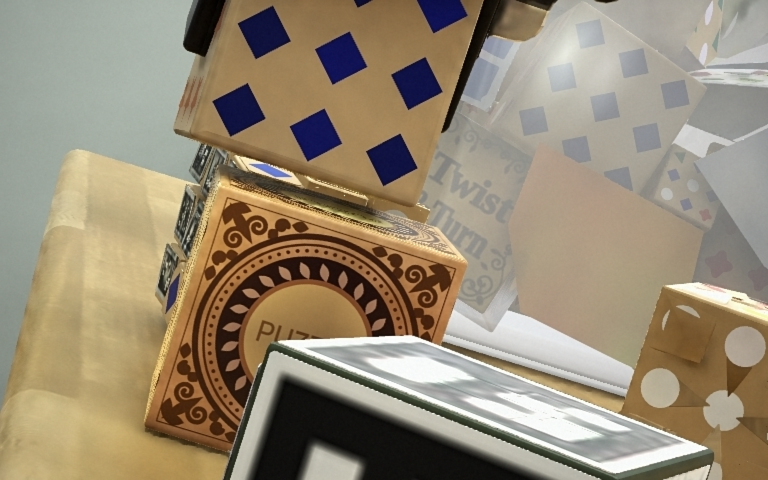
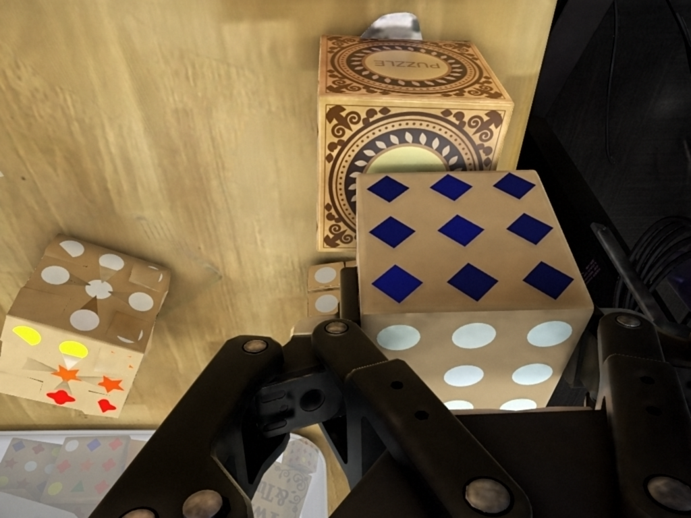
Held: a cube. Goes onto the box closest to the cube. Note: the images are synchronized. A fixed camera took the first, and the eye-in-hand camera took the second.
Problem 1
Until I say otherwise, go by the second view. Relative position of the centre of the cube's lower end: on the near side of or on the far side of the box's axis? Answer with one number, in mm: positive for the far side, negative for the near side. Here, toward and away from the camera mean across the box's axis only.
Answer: 20.4
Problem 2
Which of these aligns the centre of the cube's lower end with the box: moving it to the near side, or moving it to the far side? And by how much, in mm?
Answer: 20.4 mm to the near side
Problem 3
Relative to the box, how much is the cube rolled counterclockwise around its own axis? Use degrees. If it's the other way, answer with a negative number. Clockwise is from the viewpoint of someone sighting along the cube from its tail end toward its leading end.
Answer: 3.6
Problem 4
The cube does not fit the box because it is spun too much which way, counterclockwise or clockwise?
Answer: counterclockwise
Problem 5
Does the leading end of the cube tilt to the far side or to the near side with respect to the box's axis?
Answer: Near side
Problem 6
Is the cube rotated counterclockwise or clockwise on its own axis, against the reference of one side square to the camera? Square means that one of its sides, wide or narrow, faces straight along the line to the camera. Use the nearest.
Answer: Clockwise
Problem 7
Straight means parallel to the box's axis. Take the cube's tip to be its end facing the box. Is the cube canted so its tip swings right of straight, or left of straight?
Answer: Right
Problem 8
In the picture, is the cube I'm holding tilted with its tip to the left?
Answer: No
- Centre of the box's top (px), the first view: (337,207)
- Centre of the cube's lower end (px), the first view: (288,170)
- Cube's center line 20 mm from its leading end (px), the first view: (313,91)
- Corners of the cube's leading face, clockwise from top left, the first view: (170,133), (187,137), (416,211), (376,199)
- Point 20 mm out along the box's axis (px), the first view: (362,126)
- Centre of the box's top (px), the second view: (405,185)
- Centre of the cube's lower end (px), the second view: (436,234)
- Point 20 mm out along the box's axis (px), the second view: (413,222)
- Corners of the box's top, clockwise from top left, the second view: (316,95), (516,100), (475,255), (316,253)
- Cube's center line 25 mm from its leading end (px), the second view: (447,289)
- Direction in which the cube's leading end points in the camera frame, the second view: [-0.01, -0.72, 0.69]
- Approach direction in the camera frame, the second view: [-0.03, -0.66, 0.75]
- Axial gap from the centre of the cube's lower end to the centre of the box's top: 3.4 mm
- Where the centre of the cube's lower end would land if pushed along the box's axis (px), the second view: (435,228)
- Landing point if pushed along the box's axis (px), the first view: (283,184)
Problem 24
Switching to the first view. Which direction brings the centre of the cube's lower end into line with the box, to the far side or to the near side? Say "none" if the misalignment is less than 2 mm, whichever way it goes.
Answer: Near side
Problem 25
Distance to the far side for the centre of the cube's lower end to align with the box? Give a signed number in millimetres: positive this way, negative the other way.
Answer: -16.4
